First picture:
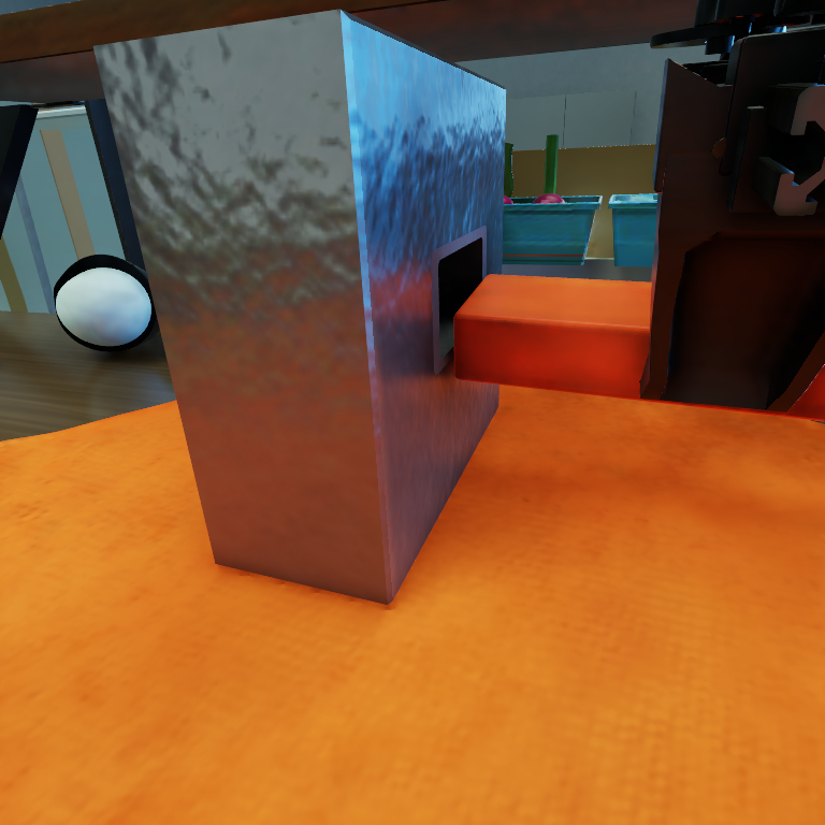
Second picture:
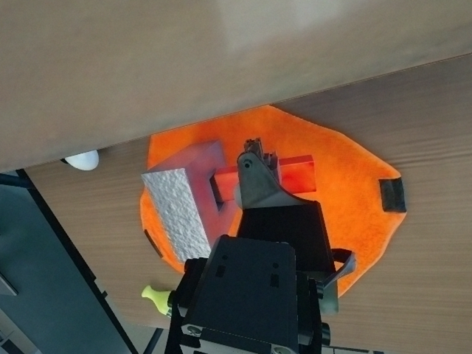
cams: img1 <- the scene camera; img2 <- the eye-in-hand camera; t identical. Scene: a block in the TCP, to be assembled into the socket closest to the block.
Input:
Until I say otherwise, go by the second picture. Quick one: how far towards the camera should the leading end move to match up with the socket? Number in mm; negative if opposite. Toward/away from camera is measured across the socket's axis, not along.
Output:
5.4
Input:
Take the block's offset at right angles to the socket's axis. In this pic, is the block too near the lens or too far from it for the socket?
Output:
Too far
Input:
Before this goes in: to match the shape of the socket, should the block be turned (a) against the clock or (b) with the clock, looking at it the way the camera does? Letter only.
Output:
b
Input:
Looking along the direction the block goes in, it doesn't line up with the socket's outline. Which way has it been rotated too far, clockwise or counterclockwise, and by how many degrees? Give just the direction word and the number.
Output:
counterclockwise 5
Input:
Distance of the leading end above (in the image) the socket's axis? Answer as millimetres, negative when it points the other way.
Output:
6.1
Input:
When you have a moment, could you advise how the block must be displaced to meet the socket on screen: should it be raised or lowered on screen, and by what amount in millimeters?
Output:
Lowered, 6.1 mm
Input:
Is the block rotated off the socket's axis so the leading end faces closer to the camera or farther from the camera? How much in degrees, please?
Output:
Closer, 1°
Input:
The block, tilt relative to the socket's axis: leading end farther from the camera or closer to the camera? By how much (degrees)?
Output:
Closer, 1°
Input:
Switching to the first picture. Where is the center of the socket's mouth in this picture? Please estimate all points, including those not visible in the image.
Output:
[463, 292]
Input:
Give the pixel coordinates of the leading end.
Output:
[470, 323]
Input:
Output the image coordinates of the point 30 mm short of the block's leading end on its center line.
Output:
[613, 334]
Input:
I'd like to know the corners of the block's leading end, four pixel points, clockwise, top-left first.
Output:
[486, 272], [485, 330], [452, 381], [451, 314]
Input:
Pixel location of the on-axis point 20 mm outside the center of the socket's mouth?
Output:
[560, 296]
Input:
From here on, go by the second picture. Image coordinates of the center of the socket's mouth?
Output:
[217, 191]
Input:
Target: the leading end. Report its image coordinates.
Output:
[219, 184]
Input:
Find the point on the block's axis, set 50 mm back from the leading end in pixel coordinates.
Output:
[271, 178]
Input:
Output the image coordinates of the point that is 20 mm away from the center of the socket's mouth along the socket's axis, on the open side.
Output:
[237, 189]
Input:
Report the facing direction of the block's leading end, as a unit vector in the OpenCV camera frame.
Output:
[-0.95, 0.13, 0.27]
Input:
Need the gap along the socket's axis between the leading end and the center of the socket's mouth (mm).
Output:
0.7 mm
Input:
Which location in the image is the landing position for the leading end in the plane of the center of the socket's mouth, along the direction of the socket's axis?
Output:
[218, 185]
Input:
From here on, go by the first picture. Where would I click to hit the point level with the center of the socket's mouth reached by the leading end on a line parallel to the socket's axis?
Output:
[467, 323]
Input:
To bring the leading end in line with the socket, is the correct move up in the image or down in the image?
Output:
Up
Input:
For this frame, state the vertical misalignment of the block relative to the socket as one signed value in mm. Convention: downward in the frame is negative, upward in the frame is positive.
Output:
-6.4 mm
